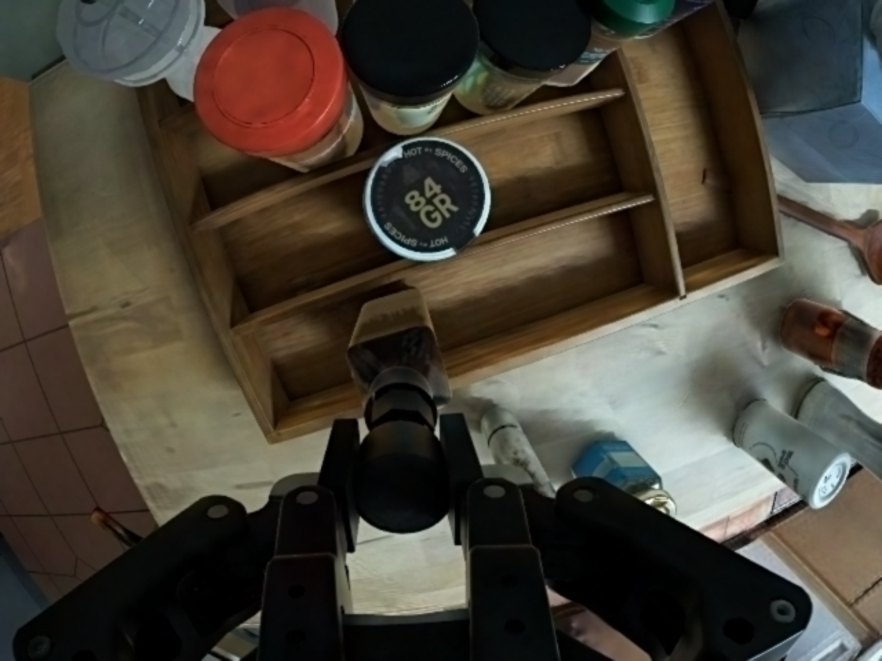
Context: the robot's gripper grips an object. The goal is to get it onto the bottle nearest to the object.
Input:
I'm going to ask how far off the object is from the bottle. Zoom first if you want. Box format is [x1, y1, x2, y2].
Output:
[330, 360, 480, 510]
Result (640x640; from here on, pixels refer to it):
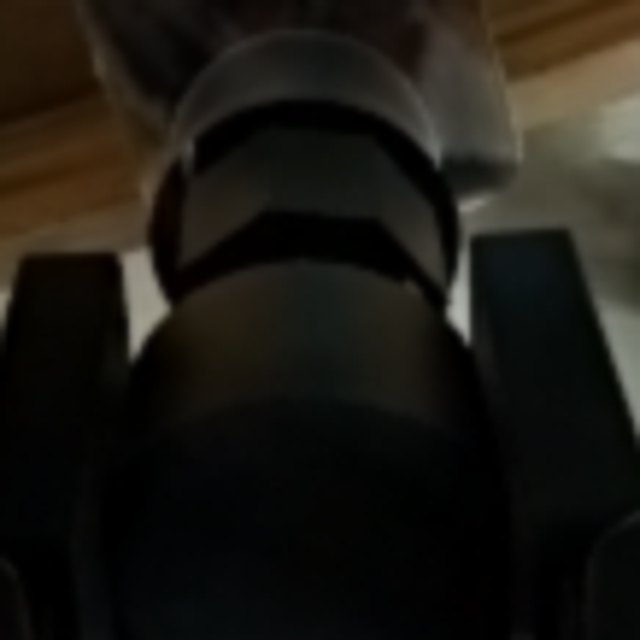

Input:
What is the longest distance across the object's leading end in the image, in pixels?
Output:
368 px

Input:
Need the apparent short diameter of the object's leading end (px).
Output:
307 px

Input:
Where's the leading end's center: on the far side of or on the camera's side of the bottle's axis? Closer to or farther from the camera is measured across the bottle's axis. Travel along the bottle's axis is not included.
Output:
Far side

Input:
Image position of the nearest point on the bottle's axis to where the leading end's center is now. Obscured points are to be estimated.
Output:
[309, 402]

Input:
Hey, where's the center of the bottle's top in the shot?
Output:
[307, 335]

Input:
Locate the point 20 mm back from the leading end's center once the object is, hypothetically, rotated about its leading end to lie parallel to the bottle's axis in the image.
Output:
[312, 589]

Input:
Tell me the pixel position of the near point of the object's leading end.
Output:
[302, 258]

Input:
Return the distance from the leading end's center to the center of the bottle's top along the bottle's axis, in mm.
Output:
10 mm

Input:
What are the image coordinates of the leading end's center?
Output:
[306, 421]

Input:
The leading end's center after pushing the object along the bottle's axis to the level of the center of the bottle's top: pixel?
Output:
[304, 353]
